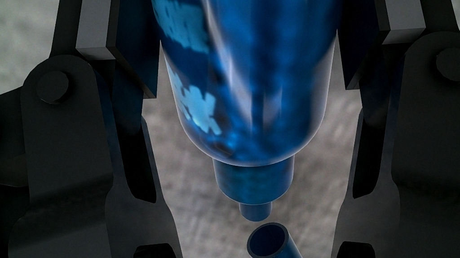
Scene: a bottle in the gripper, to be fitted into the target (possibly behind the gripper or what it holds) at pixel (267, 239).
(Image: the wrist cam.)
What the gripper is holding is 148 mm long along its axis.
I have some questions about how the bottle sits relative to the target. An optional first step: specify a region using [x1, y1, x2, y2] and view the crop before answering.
[140, 78, 320, 258]
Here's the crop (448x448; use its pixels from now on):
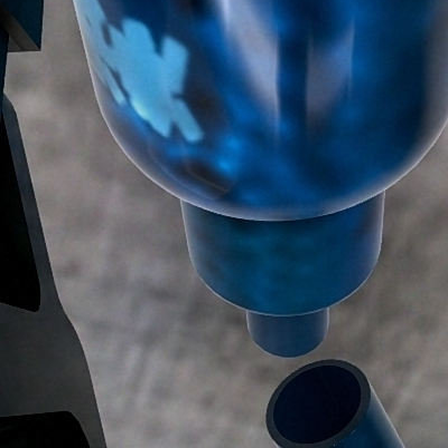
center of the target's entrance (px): (316, 403)
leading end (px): (288, 325)
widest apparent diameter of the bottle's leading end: 81 px
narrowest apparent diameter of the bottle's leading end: 68 px
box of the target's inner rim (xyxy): [273, 365, 361, 443]
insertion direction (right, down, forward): [0.43, 0.78, 0.45]
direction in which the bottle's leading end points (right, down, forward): [0.08, 0.74, 0.67]
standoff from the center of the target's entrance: 16 mm
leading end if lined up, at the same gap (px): (277, 338)
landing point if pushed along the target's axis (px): (325, 390)
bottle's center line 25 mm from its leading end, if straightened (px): (217, 205)

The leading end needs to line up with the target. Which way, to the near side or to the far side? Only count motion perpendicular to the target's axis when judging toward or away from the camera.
near side

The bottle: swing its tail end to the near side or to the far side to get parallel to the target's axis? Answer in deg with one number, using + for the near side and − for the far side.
-19

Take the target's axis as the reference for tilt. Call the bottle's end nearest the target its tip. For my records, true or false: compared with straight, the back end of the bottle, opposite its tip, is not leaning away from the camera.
True

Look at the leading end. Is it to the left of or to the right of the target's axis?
right

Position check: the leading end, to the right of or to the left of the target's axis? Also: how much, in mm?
right, 2 mm

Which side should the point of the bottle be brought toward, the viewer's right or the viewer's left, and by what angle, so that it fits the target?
The viewer's right, 15°
